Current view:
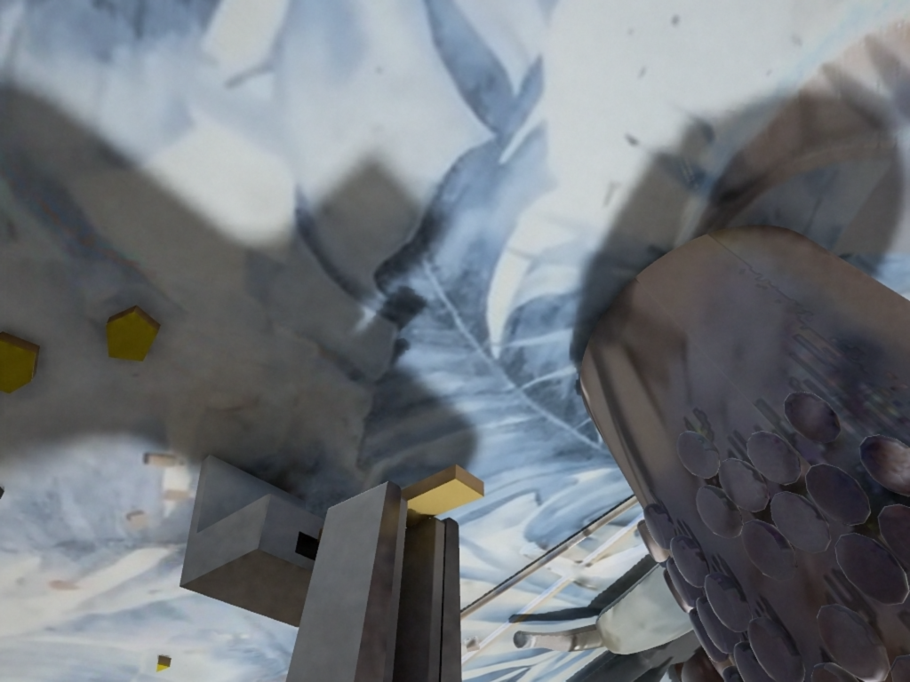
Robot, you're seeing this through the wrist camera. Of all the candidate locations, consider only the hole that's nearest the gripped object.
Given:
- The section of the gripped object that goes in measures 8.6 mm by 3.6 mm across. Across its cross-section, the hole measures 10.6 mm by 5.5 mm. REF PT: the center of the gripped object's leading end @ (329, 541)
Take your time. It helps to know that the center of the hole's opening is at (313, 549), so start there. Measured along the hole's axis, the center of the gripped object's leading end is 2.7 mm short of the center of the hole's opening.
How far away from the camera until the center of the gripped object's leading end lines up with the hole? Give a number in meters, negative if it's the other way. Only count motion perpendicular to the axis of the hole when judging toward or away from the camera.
-0.0031
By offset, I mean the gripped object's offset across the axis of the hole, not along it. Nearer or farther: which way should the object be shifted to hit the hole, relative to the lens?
Nearer
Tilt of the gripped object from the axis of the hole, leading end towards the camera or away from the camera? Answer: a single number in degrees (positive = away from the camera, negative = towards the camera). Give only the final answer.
1
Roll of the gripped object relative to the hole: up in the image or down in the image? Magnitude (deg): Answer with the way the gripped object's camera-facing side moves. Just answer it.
0°
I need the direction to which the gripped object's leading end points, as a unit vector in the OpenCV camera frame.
[-0.76, 0.44, 0.48]
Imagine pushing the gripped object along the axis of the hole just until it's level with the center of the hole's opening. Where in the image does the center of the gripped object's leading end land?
(322, 544)
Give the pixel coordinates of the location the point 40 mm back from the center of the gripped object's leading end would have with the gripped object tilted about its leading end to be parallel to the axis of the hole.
(448, 487)
